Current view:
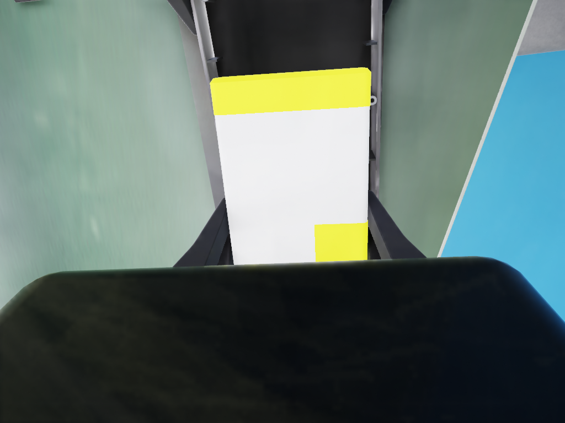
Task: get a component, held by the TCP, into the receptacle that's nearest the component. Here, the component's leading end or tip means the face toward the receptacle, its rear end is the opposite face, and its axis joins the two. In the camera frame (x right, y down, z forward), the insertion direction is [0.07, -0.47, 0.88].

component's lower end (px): [297, 199]
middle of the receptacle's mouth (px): [299, 162]
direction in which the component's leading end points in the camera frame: [0.07, -0.37, 0.93]
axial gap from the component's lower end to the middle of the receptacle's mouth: 29 mm
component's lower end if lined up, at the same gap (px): [298, 186]
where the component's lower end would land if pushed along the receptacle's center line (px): [299, 174]

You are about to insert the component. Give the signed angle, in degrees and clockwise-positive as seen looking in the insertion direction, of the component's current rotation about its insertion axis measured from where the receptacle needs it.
+2°

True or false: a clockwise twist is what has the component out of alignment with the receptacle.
True

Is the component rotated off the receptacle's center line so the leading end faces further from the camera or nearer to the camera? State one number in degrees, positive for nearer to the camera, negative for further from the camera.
-6

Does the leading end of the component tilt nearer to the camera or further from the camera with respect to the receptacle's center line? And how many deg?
further, 6°

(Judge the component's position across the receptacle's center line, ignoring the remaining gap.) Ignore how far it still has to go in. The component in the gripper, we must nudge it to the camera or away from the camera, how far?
To the camera, 6 mm.
